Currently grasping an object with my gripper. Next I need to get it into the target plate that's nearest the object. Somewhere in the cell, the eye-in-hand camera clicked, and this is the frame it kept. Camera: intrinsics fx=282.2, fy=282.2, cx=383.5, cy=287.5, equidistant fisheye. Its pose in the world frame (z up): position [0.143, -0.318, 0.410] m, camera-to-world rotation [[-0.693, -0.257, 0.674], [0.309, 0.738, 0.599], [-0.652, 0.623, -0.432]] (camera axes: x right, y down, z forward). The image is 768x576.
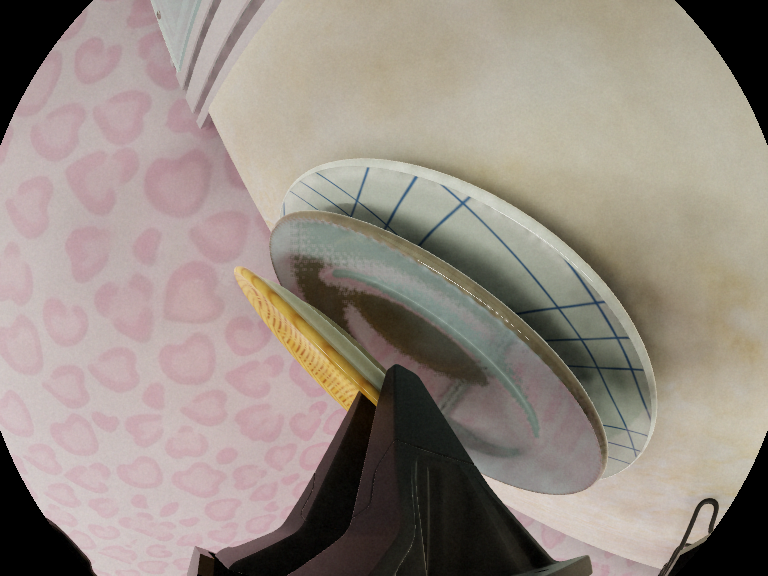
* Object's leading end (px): (355, 369)
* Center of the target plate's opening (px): (404, 392)
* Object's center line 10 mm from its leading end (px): (344, 381)
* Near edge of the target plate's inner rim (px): (508, 335)
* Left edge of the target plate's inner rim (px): (278, 274)
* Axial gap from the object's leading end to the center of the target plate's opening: 7 mm
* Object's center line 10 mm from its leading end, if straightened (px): (344, 381)
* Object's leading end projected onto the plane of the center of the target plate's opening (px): (363, 361)
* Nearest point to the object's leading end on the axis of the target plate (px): (396, 401)
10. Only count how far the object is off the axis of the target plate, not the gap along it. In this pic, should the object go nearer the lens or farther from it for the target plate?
Nearer
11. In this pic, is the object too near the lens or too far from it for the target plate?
Too far
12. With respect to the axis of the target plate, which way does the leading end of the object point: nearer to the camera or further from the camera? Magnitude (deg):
0 degrees
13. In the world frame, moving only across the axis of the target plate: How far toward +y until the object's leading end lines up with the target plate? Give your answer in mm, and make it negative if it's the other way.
8
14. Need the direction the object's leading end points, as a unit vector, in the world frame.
[-0.01, 0.00, -1.00]
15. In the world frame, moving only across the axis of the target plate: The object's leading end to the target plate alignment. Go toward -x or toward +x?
-x
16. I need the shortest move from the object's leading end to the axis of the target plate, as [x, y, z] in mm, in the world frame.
[-31.7, 8.4, 0.0]
